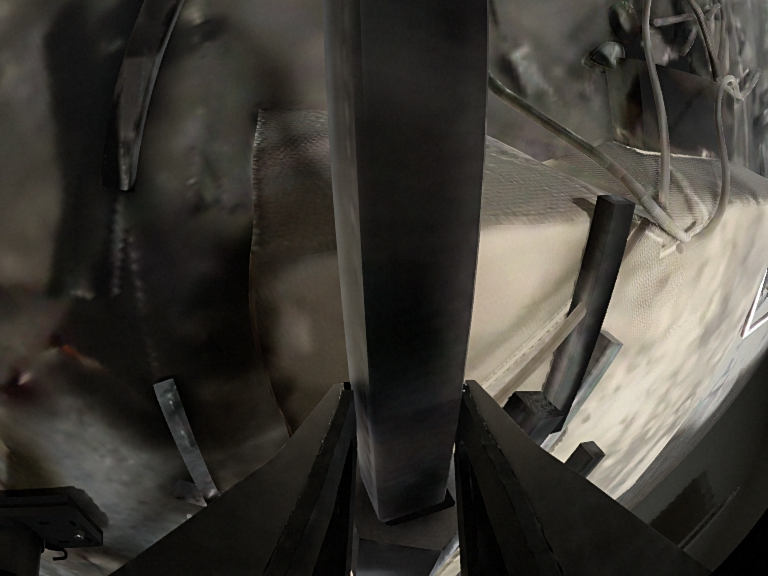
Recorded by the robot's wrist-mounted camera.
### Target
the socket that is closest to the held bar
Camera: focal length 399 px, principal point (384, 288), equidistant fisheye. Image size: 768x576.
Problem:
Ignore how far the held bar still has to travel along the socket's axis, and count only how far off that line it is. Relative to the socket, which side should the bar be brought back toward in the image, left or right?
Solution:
Right
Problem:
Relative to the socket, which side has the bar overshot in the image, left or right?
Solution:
Left
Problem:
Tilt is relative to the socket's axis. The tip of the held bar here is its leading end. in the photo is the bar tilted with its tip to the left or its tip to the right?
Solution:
right
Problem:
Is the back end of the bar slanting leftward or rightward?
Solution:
It slants leftward.
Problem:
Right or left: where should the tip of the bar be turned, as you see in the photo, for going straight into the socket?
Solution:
left
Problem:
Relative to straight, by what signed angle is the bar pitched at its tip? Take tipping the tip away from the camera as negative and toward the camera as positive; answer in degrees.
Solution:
-2°
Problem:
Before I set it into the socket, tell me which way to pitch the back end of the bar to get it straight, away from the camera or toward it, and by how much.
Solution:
Away from the camera by 2°
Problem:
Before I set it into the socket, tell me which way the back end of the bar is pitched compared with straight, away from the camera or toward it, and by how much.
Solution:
Toward the camera by 2°
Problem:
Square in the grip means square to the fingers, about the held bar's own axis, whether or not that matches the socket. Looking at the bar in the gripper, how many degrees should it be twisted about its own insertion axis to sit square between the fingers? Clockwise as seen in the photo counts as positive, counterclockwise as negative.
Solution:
21°
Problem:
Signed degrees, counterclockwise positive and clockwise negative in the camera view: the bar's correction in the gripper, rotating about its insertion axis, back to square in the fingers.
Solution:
-21°
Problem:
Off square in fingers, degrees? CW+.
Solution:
-21°
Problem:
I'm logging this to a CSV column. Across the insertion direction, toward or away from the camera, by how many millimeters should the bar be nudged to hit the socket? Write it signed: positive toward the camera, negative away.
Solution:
-1
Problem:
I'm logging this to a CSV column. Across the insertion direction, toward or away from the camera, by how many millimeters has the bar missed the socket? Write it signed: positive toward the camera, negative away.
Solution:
1
